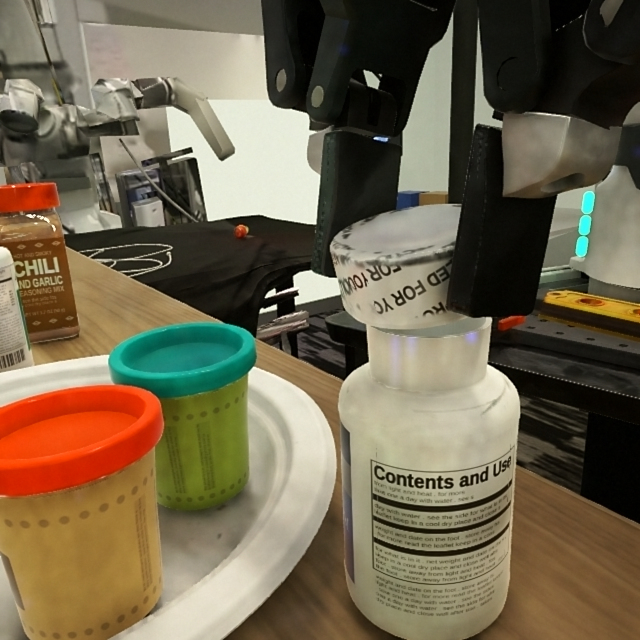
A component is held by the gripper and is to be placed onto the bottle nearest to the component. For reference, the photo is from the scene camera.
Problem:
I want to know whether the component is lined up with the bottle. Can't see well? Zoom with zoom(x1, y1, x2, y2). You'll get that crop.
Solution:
zoom(250, 160, 530, 440)
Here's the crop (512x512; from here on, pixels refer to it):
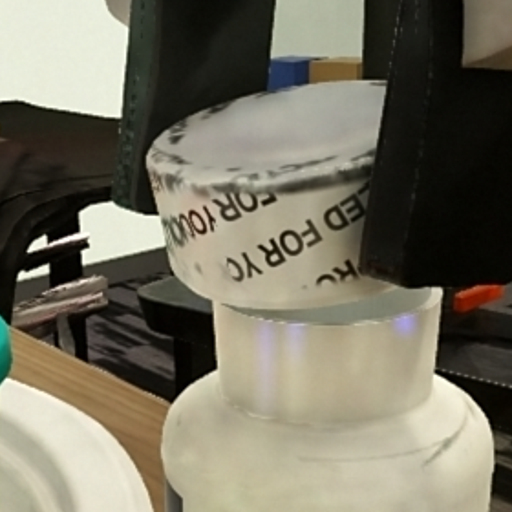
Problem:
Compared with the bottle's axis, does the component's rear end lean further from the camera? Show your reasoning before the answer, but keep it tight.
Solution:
Bottom at (313, 248)
10 mm back along its center line: (303, 178)
If it were straight, that would be at (314, 174)
The difference has a component of 2.4 px nearer to the camera
At about 1.5 px/mm, that's 2.4 / 1.5 = 1.6 mm
Its rear end leans asin(1.6 / 10) = 9° that way, so its bottom points further from the camera
=> No
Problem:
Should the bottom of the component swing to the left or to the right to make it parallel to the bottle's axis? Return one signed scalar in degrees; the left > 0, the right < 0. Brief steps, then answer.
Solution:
Bottom at (313, 248)
10 mm back along its center line: (303, 178)
If it were straight, that would be at (314, 174)
The difference has a component of 10.0 px to the left
At about 7.77 px/mm, that's 10.0 / 7.77 = 1.3 mm
Its rear end leans asin(1.3 / 10) = 7° that way, so its bottom points to the right
=> 7
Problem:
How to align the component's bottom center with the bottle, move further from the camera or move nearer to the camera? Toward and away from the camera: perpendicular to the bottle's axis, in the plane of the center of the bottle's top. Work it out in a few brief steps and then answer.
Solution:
Bottom at (313, 248), bottle at (324, 288)
Gap along the axis ≈ 6.1 mm
Pushed straight on, it lands at (313, 291)
Its miss has a component of 3.5 px nearer to the camera
Scale that way ≈ 2.18 px/mm
Offset = 3.5 / 2.18 = 1.6 mm
=> Further
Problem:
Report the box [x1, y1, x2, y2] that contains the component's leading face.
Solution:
[174, 193, 462, 314]
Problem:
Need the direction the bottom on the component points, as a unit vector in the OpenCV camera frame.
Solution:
[0.20, 0.89, 0.42]
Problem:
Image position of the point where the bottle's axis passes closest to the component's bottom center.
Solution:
(325, 245)
